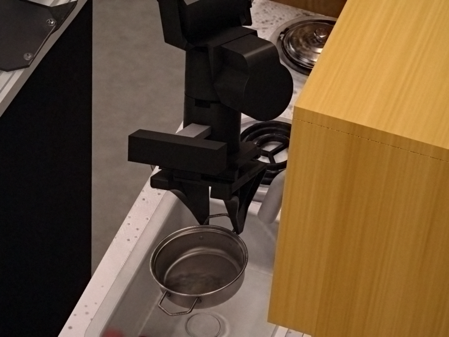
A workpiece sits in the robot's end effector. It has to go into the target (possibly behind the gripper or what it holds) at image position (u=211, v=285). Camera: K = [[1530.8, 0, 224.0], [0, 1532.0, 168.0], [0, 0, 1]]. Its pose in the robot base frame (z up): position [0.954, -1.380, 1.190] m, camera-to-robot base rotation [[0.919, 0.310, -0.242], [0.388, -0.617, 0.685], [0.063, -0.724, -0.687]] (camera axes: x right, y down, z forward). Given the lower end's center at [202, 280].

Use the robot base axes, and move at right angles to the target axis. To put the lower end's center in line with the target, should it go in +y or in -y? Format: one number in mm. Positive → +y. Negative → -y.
8.5
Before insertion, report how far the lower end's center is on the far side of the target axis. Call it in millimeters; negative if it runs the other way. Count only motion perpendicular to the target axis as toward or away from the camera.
-5.4
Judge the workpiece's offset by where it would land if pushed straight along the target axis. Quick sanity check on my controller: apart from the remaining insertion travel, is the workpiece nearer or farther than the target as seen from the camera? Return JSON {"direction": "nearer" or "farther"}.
{"direction": "nearer"}
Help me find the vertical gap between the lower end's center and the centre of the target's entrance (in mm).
13.2
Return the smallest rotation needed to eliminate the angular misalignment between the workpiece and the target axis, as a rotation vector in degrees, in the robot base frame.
[-2, 10, 0]
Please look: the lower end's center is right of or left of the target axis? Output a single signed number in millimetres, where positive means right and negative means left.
-10.1
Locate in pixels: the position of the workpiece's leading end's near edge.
[199, 310]
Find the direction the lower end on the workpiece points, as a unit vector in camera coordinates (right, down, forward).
[0.12, 0.74, 0.66]
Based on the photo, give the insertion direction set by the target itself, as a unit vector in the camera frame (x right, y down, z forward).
[-0.06, 0.72, 0.69]
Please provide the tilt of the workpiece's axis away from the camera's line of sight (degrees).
45
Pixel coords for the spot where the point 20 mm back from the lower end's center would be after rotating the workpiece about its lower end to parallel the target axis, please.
[203, 266]
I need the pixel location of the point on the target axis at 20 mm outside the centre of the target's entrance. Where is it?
[212, 272]
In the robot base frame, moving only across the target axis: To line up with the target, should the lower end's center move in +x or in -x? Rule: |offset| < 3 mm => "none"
+x
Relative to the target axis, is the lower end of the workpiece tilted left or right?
Right
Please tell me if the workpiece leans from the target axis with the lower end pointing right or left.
Right
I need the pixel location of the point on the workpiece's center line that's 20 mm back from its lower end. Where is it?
[199, 266]
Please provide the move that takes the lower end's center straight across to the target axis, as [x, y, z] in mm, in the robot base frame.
[7.6, 8.5, 0.0]
